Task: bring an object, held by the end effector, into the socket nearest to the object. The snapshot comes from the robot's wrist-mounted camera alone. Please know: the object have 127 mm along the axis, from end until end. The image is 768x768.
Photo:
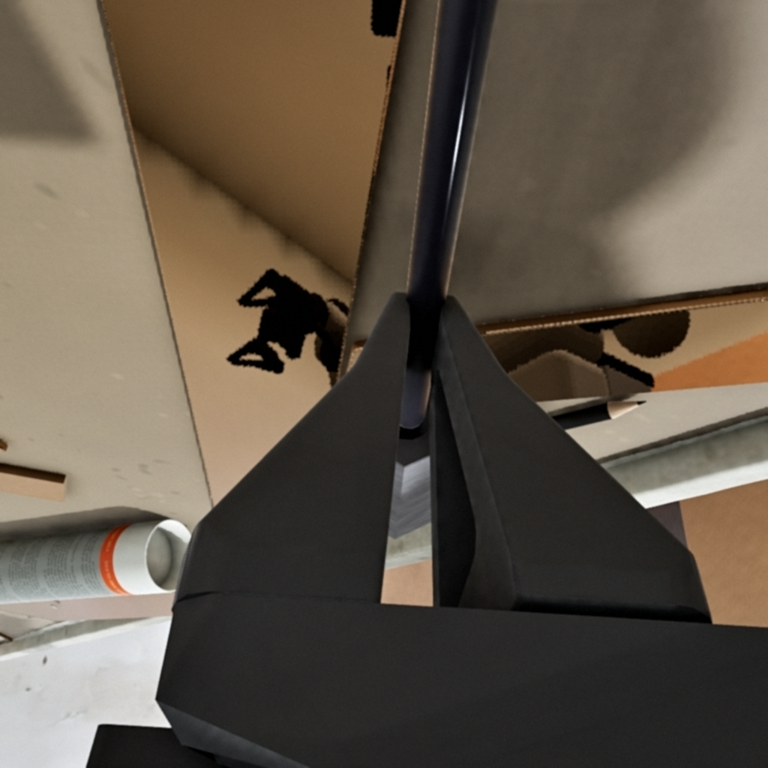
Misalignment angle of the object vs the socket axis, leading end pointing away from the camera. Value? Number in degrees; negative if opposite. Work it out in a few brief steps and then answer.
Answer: Leading end at [408, 418]
50 mm back along its center line: [431, 256]
If it were straight, that would be at [425, 286]
The difference has a component of 32.2 px away from the camera
At about 4.64 px/mm, that's 32.2 / 4.64 = 6.9 mm
Its rear end leans asin(6.9 / 50) = 8° that way, so its leading end points toward the camera
So: -8

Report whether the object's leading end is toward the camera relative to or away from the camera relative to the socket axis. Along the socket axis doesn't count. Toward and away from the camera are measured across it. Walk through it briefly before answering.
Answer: Leading end at [408, 418], socket at [407, 418]
Gap along the axis ≈ 3.7 mm
Pushed straight in, it lands at [407, 425]
Its miss has a component of 7.0 px toward the camera
Scale that way ≈ 3.79 px/mm
Offset = 7.0 / 3.79 = 1.8 mm
So: toward
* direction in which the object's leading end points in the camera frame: [-0.05, 0.60, 0.80]
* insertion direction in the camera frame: [-0.03, 0.49, 0.87]
